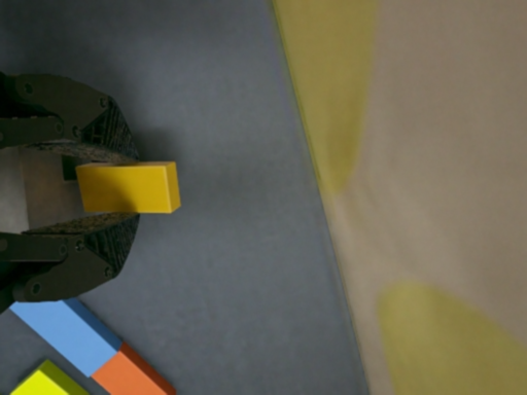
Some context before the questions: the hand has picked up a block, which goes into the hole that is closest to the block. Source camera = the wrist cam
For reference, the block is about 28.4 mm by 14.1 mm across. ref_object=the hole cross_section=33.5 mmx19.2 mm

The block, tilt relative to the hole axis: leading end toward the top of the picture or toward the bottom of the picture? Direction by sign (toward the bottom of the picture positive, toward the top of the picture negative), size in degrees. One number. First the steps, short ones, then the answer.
Leading end at (87, 187)
50 mm back along its center line: (161, 187)
If it were straight, that would be at (166, 185)
The difference has a component of 1.3 px toward the bottom of the picture
At about 1.64 px/mm, that's 1.3 / 1.64 = 0.8 mm
Its tail end leans asin(0.8 / 50) = 1° that way, so its leading end points toward the top of the picture
Answer: -1

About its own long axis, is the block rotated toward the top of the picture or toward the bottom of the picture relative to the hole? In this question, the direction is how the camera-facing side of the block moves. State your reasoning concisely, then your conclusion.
Across its leading end, its midline runs from (82, 164) to (92, 208)
Matched to the hole, that would run from (86, 164) to (89, 209)
So it's rolled about 11° toward the bottom of the picture
Answer: down

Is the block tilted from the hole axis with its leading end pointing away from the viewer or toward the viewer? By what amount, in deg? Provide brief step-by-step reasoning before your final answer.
Leading end at (87, 187)
50 mm back along its center line: (161, 187)
If it were straight, that would be at (166, 185)
The difference has a component of 3.8 px toward the viewer
At about 0.62 px/mm, that's 3.8 / 0.62 = 6.1 mm
Its tail end leans asin(6.1 / 50) = 7° that way, so its leading end points away from the viewer
Answer: away, 7 deg

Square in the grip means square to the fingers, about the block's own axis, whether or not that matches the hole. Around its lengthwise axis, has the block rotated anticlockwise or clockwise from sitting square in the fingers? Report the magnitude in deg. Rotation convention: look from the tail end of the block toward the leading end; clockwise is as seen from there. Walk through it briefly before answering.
Across its leading end, its midline runs from (82, 164) to (92, 208)
Square in the fingers, that would run from (87, 164) to (88, 209)
So it's rolled about 14° anticlockwise
Answer: anticlockwise, 14 deg

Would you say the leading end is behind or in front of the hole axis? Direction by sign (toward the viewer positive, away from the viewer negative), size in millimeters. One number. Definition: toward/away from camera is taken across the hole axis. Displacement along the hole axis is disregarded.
-1.4

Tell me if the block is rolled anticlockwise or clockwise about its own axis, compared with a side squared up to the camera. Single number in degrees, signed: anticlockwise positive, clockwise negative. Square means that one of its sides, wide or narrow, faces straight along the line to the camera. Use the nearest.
15
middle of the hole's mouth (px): (72, 153)
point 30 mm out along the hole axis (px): (119, 151)
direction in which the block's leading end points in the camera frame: [-0.99, -0.01, 0.17]
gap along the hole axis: 7.1 mm
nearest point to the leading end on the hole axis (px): (83, 152)
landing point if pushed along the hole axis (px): (76, 187)
